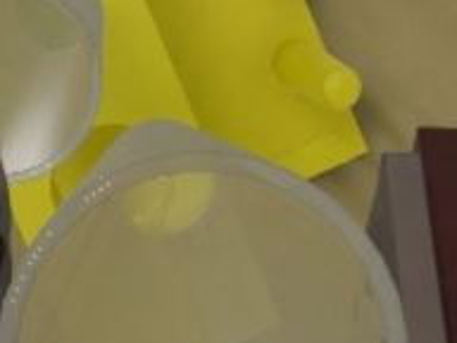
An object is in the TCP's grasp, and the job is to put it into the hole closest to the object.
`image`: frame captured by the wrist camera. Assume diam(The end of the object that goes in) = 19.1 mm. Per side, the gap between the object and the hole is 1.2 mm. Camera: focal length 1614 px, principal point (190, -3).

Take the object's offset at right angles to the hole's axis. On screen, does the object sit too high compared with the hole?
Yes

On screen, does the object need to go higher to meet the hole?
No

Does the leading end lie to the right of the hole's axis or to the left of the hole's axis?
right

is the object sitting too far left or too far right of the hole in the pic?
too far right

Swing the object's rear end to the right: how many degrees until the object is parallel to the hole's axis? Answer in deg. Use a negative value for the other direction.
1

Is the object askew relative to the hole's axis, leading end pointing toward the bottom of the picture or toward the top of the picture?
down
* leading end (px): (160, 175)
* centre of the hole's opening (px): (113, 187)
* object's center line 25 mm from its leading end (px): (162, 182)
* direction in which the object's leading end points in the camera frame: [-0.03, 0.07, 1.00]

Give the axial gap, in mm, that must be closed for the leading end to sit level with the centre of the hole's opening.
Can't tell exactly from nearly end-on: roughly 0 to 8 mm. A look from the side would settle it.
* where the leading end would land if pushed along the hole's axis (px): (160, 173)
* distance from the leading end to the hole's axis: 8.4 mm
